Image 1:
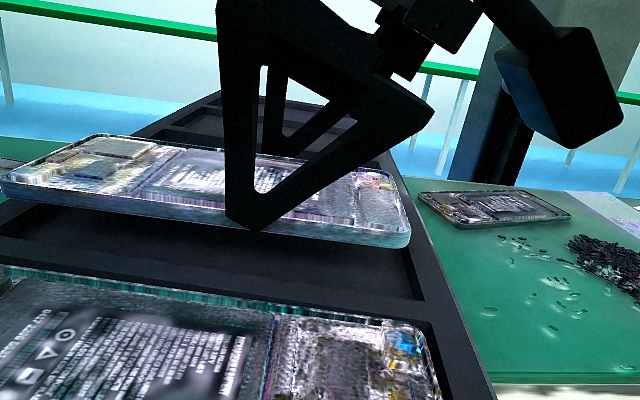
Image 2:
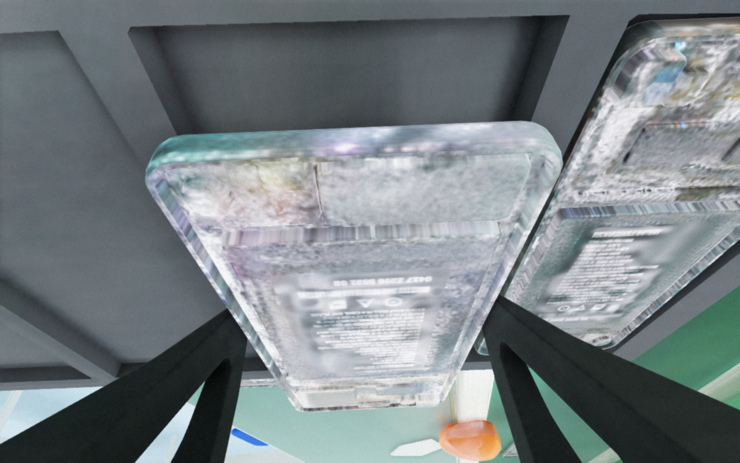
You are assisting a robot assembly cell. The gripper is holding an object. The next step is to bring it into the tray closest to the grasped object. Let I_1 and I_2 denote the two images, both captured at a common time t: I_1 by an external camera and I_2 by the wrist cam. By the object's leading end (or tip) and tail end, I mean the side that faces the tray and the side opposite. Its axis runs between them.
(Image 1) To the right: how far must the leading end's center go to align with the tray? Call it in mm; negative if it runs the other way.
4
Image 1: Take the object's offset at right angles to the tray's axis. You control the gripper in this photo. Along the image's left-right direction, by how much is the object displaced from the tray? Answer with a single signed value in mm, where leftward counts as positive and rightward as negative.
+4 mm
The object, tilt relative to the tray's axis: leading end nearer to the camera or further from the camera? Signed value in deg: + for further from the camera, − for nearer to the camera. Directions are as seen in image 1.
0
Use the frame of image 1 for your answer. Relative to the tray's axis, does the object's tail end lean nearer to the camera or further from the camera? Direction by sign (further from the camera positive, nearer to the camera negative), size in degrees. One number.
0
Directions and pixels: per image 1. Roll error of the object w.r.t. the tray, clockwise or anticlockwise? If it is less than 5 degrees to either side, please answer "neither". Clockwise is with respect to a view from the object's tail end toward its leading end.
neither
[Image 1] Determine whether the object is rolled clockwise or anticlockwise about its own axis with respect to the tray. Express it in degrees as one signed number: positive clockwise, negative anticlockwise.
0
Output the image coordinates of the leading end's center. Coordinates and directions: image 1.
(227, 189)
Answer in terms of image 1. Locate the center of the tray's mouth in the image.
(232, 222)
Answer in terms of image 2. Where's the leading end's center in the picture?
(365, 325)
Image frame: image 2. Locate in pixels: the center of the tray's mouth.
(361, 276)
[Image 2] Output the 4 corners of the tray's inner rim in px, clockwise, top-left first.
(125, 24), (567, 11), (441, 361), (289, 369)
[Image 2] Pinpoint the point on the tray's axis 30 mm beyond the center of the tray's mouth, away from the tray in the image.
(364, 355)
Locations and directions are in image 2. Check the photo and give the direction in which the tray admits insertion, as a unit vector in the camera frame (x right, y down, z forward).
[-0.05, -0.76, 0.65]
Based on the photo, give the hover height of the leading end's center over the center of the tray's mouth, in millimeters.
18
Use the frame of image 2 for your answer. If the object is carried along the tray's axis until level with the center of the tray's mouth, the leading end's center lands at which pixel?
(363, 281)
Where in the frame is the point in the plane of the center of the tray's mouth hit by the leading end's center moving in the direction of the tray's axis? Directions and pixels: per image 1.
(225, 222)
